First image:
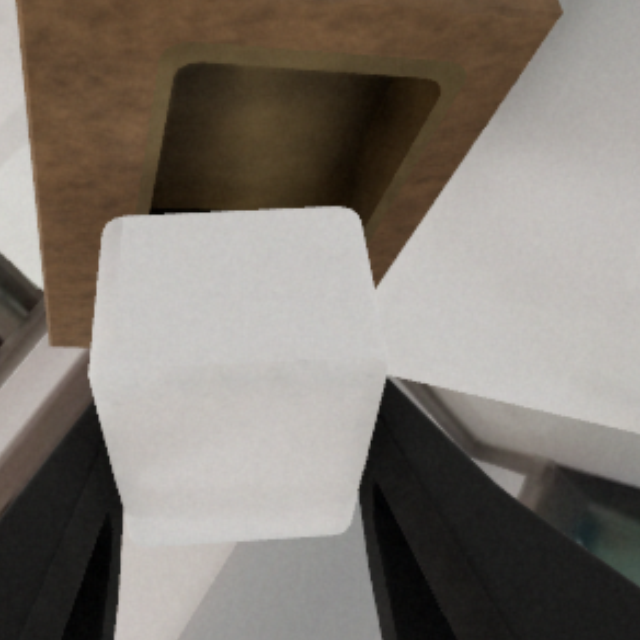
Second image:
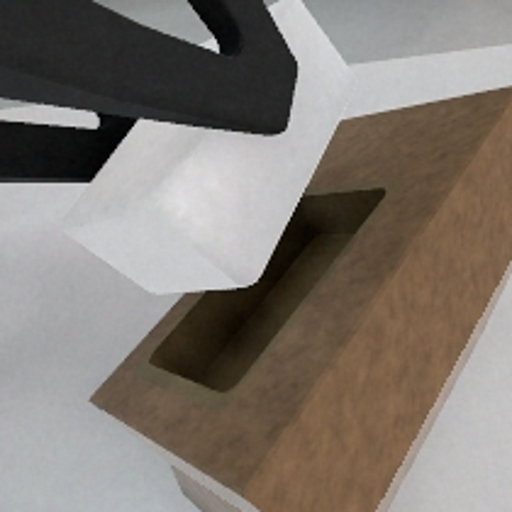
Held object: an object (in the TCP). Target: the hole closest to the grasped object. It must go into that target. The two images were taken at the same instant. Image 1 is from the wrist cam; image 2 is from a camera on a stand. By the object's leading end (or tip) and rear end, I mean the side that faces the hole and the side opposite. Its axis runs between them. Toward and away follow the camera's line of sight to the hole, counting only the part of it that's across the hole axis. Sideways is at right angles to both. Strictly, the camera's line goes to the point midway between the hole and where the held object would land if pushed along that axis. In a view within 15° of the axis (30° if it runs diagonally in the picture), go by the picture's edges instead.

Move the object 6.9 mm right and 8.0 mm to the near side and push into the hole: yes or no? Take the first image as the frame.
No. Tilt the object's rear end 9.0° to the far side, pivoting on its leading end. Turn it 9.6° clockwise, as seen from its rear end. Then make that move, and push it straight in.
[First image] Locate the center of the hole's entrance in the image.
(268, 192)
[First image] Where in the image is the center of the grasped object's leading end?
(231, 322)
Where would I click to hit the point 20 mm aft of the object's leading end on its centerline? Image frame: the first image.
(237, 453)
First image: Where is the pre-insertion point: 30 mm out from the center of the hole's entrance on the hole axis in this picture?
(284, 383)
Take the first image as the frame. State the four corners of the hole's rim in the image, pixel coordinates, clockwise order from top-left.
(165, 59), (449, 80), (335, 278), (139, 272)
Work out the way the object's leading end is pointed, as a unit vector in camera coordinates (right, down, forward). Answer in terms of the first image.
[-0.04, -0.72, 0.69]
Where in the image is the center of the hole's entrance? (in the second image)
(268, 274)
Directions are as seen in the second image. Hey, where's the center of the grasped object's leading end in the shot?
(260, 185)
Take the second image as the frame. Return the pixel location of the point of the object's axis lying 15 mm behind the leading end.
(209, 134)
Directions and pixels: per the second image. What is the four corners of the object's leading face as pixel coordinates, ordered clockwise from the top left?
(259, 117), (363, 80), (262, 290), (151, 298)
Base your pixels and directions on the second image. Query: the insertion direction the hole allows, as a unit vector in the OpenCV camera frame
[0.49, 0.71, 0.51]
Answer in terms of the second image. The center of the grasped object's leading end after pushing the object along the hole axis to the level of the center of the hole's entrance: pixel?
(306, 245)
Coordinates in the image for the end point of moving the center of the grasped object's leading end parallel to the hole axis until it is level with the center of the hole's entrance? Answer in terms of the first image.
(226, 221)
